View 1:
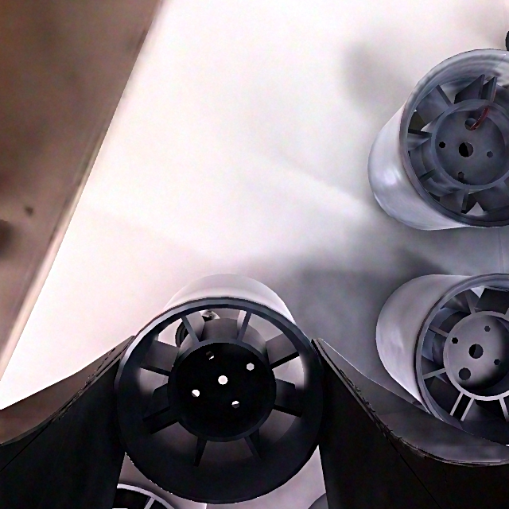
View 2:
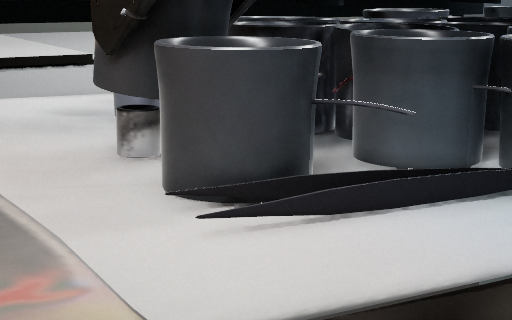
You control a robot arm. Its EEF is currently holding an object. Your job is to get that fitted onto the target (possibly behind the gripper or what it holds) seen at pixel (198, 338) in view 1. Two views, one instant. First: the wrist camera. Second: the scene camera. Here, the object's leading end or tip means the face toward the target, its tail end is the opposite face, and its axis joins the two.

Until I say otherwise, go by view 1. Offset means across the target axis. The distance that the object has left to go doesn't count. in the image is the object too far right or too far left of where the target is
too far right
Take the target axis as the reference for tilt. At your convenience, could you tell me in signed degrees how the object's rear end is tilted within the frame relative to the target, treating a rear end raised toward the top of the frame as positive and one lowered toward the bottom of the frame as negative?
-7°
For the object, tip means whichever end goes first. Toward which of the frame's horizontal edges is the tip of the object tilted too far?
Toward the top edge
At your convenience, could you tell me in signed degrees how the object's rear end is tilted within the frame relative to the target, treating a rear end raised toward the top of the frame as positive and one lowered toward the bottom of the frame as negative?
-7°
